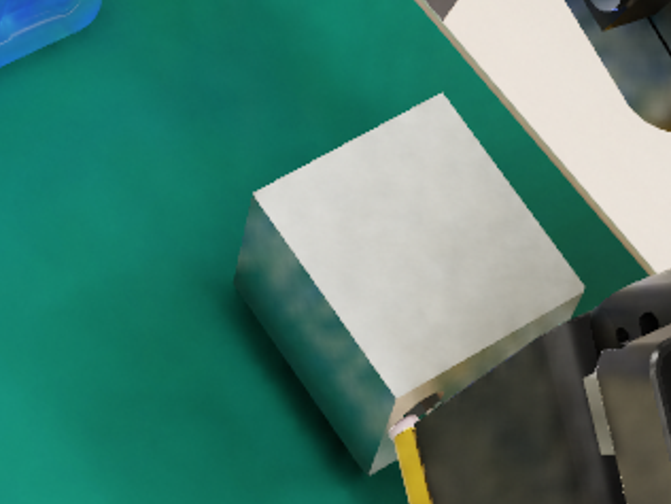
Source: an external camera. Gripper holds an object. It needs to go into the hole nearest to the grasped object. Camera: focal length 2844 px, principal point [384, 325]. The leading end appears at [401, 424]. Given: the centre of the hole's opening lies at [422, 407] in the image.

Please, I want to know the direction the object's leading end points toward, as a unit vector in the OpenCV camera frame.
[-0.58, -0.75, 0.30]
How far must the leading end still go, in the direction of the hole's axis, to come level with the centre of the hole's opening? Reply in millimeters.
2 mm
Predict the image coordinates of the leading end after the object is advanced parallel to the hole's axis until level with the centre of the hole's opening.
[395, 416]
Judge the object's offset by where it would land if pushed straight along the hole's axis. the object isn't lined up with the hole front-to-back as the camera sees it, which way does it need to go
back, away from the camera
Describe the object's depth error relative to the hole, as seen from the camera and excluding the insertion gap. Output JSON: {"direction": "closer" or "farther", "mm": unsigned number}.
{"direction": "closer", "mm": 6}
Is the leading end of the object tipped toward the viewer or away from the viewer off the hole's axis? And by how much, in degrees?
Away, 2°
